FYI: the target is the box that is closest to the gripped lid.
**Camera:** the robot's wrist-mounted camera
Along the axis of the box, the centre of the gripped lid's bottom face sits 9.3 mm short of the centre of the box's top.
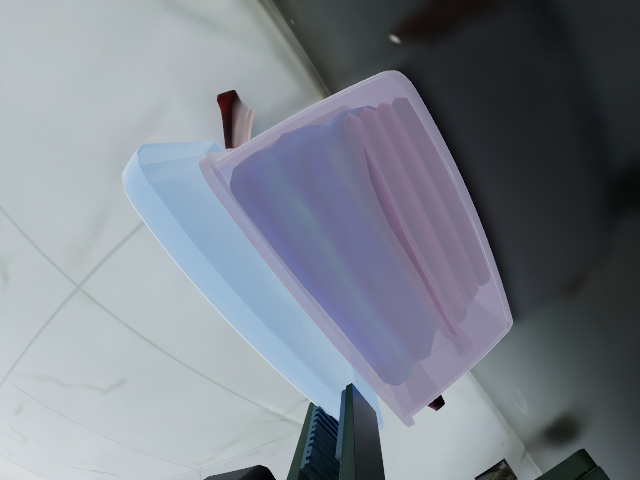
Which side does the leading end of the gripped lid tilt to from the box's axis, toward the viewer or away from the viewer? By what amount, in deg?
Toward, 6 degrees
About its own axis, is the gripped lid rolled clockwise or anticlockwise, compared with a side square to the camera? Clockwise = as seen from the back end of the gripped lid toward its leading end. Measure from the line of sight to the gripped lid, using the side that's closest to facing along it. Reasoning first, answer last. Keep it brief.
Across its leading end, its midline runs from (185, 140) to (369, 368)
Square to the camera, that would run from (206, 146) to (374, 393)
So it's rolled about 18° clockwise
Answer: Clockwise
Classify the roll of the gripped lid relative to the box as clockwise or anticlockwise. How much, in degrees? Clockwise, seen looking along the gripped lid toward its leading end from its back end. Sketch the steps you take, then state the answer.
Across its leading end, its midline runs from (185, 140) to (369, 368)
Matched to the box, that would run from (184, 140) to (369, 365)
So it's rolled about 2° anticlockwise
Answer: Anticlockwise, 2 degrees
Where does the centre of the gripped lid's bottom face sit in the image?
(287, 271)
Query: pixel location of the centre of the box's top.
(316, 286)
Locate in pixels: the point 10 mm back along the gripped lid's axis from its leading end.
(274, 280)
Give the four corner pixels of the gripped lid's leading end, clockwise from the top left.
(119, 143), (218, 140), (357, 320), (388, 441)
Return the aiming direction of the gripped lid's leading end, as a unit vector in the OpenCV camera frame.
[0.82, -0.56, -0.15]
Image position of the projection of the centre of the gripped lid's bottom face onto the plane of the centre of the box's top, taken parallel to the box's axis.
(300, 263)
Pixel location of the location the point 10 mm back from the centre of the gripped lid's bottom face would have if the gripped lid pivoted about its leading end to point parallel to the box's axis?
(274, 280)
